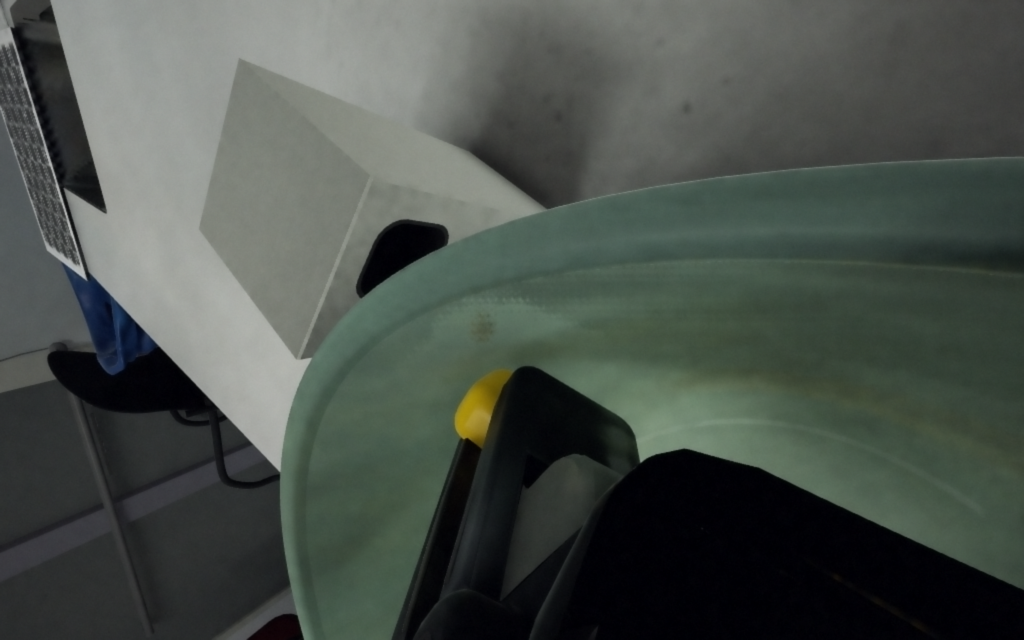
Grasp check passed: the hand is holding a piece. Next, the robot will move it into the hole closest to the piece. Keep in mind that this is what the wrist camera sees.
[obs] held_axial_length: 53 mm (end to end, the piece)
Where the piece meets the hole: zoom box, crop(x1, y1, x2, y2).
crop(200, 160, 530, 490)
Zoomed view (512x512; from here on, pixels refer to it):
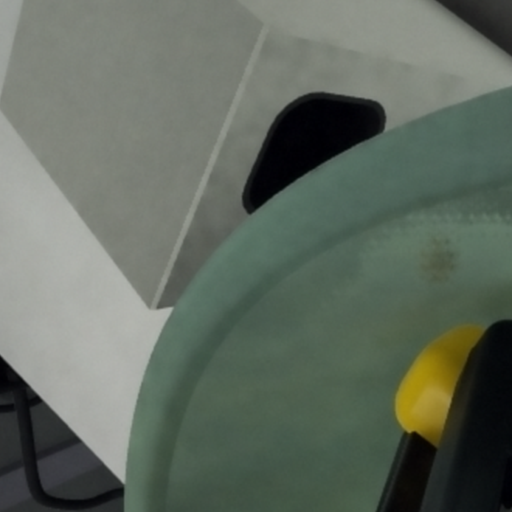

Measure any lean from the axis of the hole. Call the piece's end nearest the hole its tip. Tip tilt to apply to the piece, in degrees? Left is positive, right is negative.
-6°

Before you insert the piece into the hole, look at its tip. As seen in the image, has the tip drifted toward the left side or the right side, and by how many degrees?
The left side, 6 degrees

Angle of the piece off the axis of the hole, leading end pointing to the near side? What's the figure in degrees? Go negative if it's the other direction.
8

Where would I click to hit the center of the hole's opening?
[318, 159]

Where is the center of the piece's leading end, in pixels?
[424, 358]

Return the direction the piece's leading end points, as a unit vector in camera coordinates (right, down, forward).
[-0.77, -0.60, 0.22]

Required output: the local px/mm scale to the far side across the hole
4.9

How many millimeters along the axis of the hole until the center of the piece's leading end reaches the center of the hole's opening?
29.8 mm

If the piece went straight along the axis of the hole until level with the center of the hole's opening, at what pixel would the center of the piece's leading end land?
[268, 193]

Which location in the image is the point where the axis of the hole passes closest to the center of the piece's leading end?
[475, 313]
